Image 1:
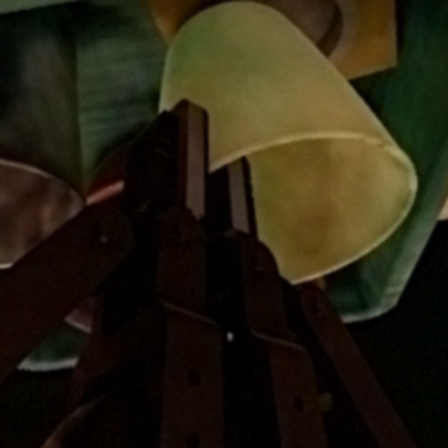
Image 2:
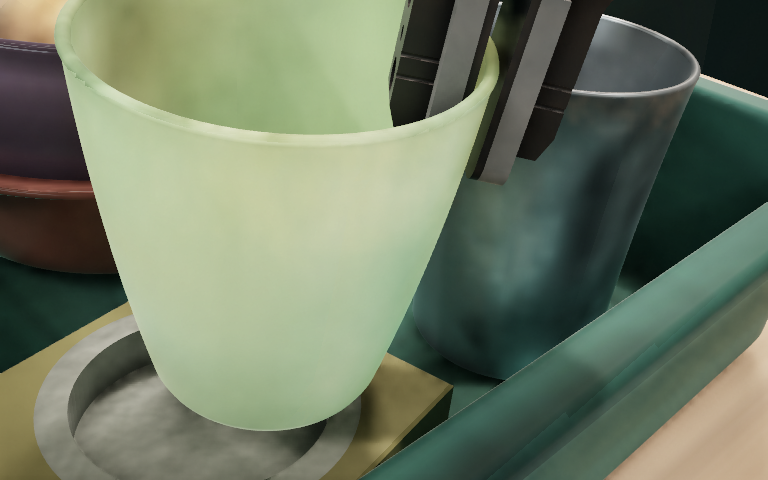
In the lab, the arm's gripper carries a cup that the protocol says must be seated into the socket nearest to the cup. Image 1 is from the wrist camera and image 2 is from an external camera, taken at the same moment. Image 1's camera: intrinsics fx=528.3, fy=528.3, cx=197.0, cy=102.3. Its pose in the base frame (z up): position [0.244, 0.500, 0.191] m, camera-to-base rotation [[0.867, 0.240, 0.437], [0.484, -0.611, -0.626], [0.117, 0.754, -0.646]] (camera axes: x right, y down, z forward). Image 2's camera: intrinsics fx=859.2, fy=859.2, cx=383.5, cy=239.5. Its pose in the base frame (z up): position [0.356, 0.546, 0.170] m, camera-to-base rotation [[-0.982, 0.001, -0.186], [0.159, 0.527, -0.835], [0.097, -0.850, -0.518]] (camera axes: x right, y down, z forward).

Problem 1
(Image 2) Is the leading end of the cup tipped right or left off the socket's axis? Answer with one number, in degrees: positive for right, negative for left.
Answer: -1
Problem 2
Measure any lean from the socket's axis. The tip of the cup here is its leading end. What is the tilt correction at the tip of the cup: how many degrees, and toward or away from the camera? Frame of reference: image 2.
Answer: 6° toward the camera
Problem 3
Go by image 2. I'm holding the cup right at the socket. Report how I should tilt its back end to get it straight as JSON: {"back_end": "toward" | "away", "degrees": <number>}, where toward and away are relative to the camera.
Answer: {"back_end": "away", "degrees": 6}
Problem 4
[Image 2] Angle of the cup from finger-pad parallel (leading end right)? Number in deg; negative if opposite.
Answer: 6
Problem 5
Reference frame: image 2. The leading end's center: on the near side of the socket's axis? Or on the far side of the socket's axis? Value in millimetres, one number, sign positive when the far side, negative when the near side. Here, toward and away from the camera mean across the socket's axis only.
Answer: 11
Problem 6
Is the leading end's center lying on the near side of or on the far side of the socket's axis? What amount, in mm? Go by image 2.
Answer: 11 mm to the far side
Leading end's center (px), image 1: (230, 54)
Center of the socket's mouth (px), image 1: (272, 39)
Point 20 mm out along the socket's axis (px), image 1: (283, 74)
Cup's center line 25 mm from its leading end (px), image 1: (244, 95)
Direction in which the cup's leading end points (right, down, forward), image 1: [-0.16, -0.68, 0.71]
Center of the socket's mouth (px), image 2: (203, 394)
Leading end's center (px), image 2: (267, 348)
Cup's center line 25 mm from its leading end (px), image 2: (272, 268)
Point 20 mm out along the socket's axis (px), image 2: (202, 325)
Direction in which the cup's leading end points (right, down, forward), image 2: [-0.12, 0.79, 0.60]
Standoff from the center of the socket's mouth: 5 mm
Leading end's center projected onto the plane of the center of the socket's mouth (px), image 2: (267, 363)
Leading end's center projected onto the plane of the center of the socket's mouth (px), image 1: (228, 46)
